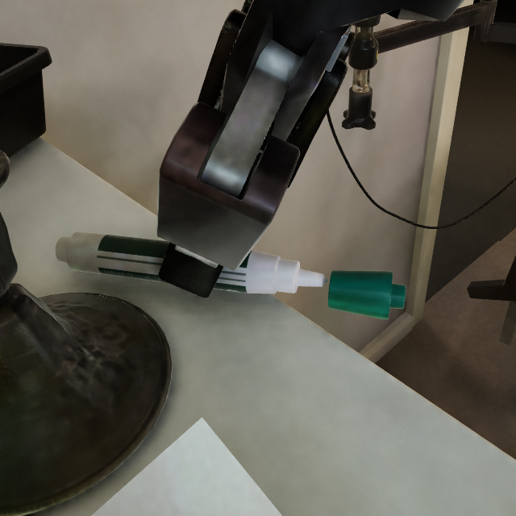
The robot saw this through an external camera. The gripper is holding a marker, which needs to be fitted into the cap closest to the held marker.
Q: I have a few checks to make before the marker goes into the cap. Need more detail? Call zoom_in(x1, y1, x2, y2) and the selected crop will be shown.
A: zoom_in(250, 220, 370, 340)
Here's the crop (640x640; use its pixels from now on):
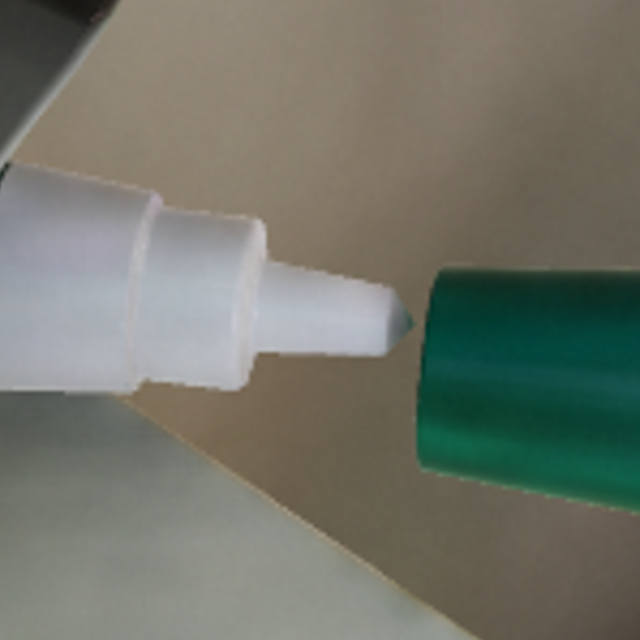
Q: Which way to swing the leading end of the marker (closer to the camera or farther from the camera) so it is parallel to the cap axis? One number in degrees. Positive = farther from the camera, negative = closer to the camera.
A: -1.2
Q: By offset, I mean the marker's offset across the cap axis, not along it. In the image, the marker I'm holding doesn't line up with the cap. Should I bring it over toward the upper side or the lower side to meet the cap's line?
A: lower
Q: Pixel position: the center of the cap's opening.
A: (428, 367)
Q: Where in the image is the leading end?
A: (415, 324)
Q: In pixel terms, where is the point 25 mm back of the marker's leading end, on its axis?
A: (83, 284)
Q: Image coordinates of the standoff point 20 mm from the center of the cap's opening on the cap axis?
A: (161, 339)
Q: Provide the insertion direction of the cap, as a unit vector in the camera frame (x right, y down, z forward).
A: [0.97, 0.09, -0.22]
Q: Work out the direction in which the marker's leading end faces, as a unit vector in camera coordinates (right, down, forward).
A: [0.97, 0.11, -0.20]
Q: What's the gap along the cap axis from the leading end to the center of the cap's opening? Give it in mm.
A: 1.2 mm
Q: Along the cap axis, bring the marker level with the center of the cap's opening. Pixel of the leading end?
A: (432, 326)
